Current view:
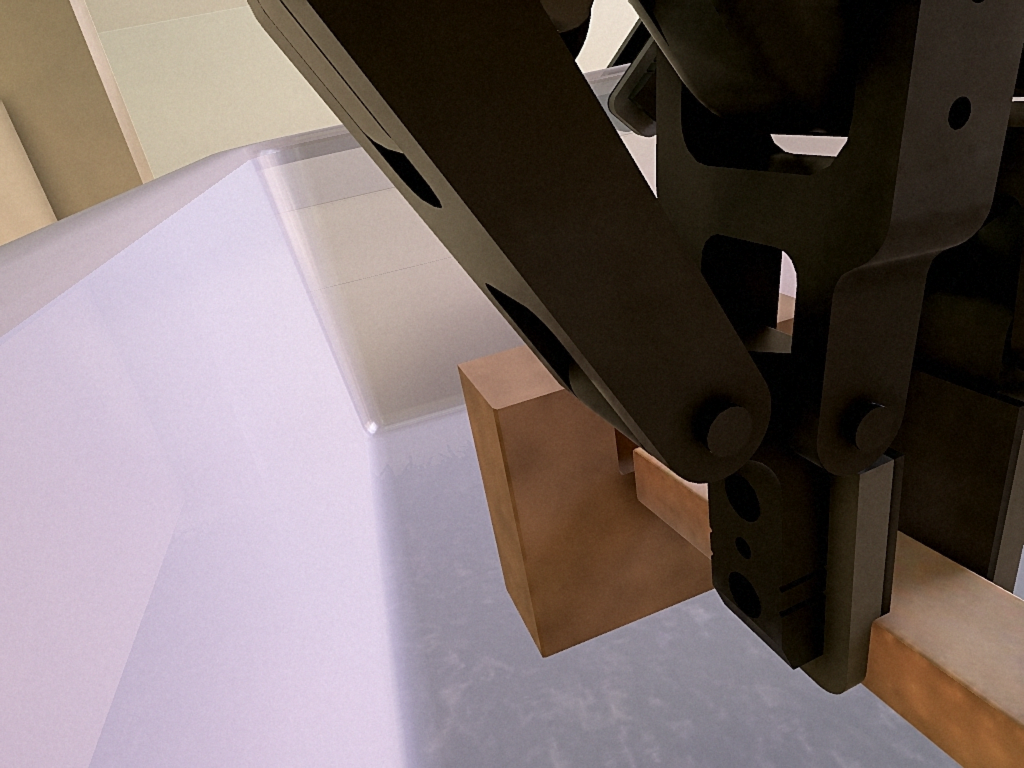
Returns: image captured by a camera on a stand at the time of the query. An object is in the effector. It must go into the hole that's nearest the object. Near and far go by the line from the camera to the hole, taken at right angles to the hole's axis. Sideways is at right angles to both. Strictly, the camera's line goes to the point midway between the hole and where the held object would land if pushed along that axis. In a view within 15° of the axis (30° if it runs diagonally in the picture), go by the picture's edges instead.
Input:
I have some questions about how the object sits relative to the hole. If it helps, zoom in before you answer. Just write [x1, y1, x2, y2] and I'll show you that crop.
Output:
[480, 320, 800, 640]
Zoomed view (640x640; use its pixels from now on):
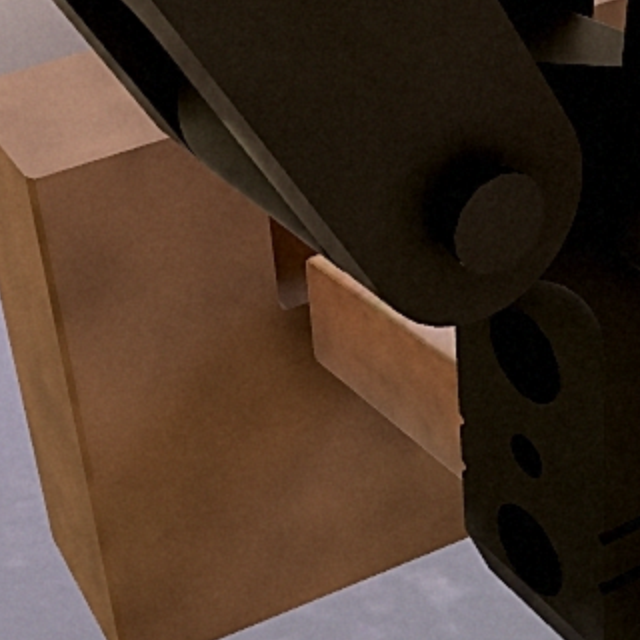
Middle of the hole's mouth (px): (374, 203)
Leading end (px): (382, 281)
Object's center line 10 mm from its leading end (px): (442, 323)
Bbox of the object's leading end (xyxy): [302, 204, 457, 359]
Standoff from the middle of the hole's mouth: 2.0 mm
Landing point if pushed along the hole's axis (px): (372, 273)
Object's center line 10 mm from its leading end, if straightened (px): (437, 327)

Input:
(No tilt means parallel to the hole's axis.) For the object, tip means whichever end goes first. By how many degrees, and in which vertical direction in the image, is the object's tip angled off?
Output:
3° down

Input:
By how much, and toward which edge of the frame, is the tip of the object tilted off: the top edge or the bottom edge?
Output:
3° toward the bottom edge

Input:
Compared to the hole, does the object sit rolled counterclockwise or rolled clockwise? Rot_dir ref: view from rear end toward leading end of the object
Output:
Clockwise

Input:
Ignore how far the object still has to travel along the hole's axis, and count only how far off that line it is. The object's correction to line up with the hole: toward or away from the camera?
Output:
Toward

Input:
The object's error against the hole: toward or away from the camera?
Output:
Away

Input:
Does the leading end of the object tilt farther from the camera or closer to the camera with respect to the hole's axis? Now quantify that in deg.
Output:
Closer, 1 deg

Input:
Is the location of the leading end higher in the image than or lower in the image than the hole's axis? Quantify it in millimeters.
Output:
Lower, 5.7 mm

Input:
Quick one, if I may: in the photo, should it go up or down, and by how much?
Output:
Up, 5.7 mm
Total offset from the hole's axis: 8.0 mm
